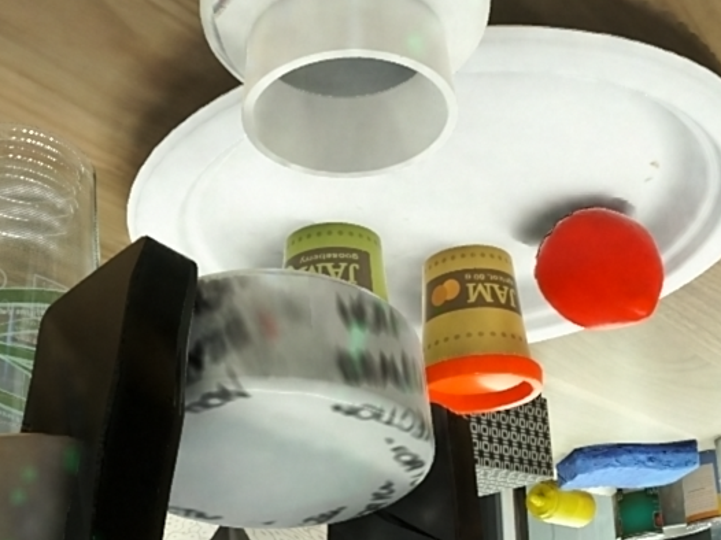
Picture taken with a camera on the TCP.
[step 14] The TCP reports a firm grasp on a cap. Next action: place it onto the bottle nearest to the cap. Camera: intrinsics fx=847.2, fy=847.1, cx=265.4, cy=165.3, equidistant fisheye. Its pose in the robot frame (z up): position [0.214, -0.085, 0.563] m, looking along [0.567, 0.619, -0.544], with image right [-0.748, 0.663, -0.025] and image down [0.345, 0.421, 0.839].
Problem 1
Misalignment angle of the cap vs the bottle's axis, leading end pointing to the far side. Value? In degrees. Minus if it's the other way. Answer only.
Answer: 13
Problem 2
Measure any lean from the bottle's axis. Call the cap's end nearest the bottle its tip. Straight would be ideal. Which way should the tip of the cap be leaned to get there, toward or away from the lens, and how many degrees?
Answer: Toward the lens, 13°
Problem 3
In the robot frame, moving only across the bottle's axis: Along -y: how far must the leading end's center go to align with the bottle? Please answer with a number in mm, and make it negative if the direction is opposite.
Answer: -4
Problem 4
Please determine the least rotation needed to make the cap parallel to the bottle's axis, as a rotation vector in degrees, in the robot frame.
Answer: [-9, 9, 0]
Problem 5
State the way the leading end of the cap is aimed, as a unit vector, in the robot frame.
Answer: [0.15, 0.16, -0.98]
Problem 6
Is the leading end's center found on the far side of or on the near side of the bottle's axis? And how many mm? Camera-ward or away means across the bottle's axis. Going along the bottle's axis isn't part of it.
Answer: far side, 3 mm
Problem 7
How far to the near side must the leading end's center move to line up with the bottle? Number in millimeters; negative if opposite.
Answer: 3
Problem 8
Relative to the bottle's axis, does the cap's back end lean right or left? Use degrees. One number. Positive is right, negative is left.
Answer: 1
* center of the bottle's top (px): [349, 121]
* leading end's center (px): [267, 356]
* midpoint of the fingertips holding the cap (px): [273, 350]
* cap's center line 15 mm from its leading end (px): [266, 462]
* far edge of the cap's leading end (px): [273, 428]
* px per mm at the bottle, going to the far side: 4.1
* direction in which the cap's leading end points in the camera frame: [0.01, -0.70, 0.72]
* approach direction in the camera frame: [0.03, -0.84, 0.54]
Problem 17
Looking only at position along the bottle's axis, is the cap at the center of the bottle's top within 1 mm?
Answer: no
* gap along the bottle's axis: 34 mm
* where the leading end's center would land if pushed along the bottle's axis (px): [273, 134]
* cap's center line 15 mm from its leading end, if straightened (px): [264, 471]
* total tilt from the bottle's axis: 13 deg
